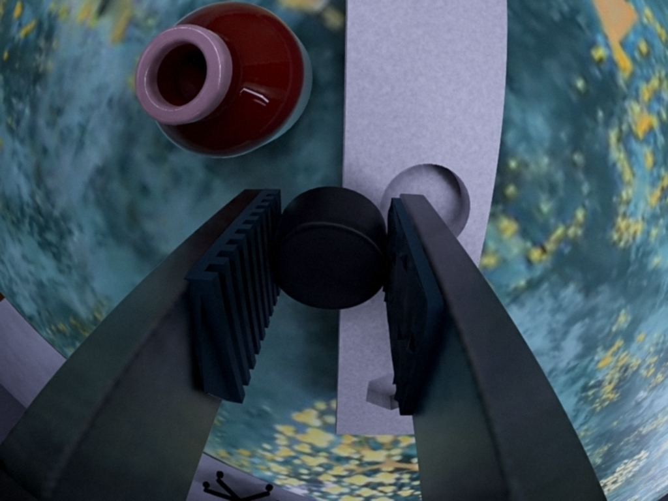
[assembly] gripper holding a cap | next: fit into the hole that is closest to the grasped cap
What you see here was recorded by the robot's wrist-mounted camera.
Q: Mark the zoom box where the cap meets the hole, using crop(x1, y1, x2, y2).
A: crop(140, 90, 540, 490)
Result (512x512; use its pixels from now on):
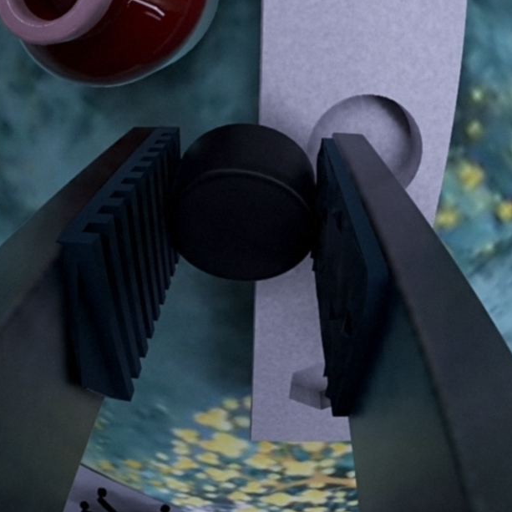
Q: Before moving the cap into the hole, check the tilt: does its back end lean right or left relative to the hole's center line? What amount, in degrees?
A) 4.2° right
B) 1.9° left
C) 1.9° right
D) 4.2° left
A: D
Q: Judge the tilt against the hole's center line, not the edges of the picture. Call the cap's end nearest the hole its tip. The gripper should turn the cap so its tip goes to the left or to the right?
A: So the tip goes to the left.
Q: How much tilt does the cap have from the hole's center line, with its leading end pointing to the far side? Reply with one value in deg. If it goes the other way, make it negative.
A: -12.0
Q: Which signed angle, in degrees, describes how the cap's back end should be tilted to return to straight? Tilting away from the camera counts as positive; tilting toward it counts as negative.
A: -12.0°
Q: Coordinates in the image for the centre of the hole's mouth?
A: (366, 153)
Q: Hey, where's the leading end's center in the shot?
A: (245, 183)
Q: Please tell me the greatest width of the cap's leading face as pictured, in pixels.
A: 137 px
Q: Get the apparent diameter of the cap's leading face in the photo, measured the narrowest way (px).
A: 111 px
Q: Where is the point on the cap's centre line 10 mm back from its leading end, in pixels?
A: (242, 218)
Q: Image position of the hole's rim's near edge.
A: (353, 96)
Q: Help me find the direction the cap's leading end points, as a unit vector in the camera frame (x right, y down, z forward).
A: [0.06, -0.62, 0.78]
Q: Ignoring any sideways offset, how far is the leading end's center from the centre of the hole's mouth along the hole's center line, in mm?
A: 13.7 mm
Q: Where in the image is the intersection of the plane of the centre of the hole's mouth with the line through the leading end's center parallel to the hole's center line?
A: (249, 159)
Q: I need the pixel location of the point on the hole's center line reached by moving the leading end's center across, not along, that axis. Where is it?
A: (381, 177)
